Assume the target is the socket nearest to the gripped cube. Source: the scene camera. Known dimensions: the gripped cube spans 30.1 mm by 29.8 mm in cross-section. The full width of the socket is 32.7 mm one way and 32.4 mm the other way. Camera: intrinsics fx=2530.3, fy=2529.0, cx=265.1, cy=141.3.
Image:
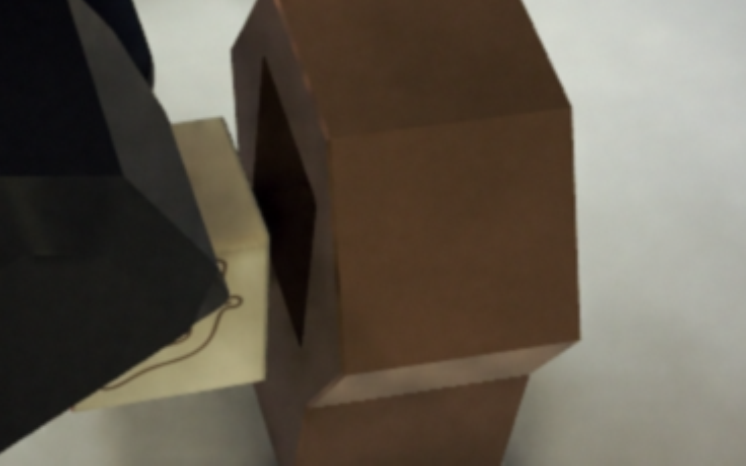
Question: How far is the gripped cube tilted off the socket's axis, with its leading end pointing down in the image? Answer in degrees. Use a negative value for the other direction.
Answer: -0.8
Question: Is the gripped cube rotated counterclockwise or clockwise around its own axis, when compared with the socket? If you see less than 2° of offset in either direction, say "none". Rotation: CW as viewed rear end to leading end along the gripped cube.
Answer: Counterclockwise
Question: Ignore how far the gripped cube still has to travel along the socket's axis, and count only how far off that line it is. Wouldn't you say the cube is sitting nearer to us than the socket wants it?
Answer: No
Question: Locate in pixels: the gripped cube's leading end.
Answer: [244, 247]
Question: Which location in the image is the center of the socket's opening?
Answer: [282, 201]
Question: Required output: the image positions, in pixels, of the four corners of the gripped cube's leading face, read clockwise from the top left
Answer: [222, 112], [270, 236], [266, 384], [220, 257]
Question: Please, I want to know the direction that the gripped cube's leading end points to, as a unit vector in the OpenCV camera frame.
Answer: [0.97, -0.14, 0.21]
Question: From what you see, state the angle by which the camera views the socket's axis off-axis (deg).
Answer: 77.7
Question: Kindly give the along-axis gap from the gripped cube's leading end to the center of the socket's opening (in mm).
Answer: 5.7
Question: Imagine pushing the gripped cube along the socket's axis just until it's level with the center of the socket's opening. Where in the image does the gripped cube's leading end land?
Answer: [280, 242]
